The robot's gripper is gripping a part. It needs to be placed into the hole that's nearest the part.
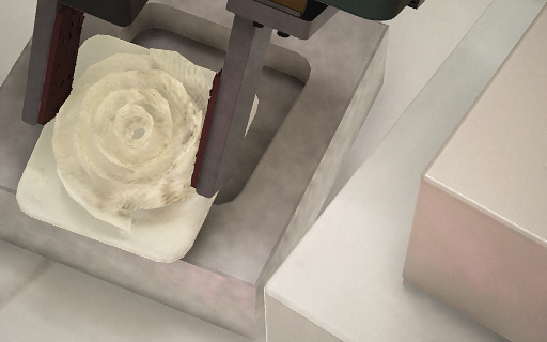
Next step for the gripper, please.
Swing the part's back end 10° right and 15° farther from the camera, pivoting on its bottom. Move the part 16.8 mm right and 28.0 mm farther from the camera. Then slide it straight in.

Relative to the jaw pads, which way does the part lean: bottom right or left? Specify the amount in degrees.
0°
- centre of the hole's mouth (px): x=187, y=102
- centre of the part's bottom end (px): x=138, y=150
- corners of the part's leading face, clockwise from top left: x=89, y=29, x=266, y=91, x=188, y=276, x=9, y=209
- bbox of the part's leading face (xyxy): [9, 29, 266, 276]
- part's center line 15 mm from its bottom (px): x=128, y=136
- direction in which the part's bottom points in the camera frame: [0.14, 0.28, 0.95]
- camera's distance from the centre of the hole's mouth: 70.3 cm
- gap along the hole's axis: 16.2 mm
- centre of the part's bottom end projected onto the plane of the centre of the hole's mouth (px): x=139, y=177
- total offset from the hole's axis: 32.6 mm
